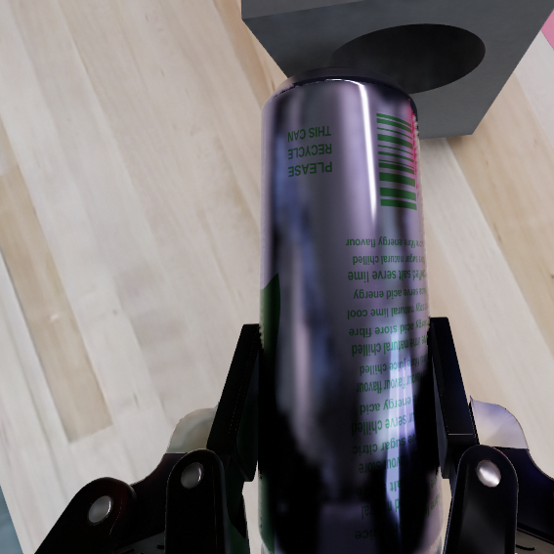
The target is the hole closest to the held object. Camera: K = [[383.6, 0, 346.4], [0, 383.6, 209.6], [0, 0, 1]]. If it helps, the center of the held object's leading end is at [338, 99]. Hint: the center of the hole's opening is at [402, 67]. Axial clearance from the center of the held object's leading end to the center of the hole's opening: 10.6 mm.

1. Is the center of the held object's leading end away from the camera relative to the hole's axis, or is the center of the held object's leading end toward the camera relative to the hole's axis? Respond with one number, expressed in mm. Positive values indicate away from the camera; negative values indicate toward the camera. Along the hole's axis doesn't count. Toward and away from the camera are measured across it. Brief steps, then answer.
Leading end at [338, 99], hole at [402, 67]
Gap along the axis ≈ 10.6 mm
Pushed straight in, it lands at [337, 69]
Its miss has a component of 3.9 px toward the camera
Scale that way ≈ 1.24 px/mm
Offset = 3.9 / 1.24 = 3.1 mm
Answer: -3.1
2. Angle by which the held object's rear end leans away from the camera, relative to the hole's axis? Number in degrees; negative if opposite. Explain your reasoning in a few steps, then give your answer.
If it were straight, the held object would be seen about 70° from end-on
It's seen about 64° from end-on
Its rear end leans 70 - 64 = 6° toward the camera, so its leading end points away from the camera
Answer: -6
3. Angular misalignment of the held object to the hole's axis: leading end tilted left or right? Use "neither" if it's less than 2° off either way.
neither
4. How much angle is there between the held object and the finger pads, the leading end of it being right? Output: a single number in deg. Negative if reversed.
0
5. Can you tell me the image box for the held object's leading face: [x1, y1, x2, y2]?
[271, 64, 404, 125]
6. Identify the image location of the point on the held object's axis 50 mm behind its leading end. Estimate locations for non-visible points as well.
[342, 244]
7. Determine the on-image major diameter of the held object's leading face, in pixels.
133 px
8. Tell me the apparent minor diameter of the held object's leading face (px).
61 px
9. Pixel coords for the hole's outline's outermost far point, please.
[398, 95]
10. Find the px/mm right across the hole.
2.9
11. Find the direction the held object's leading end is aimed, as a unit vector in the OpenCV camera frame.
[-0.03, -0.98, 0.17]
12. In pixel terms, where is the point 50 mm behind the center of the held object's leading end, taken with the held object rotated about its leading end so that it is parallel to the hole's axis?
[347, 245]
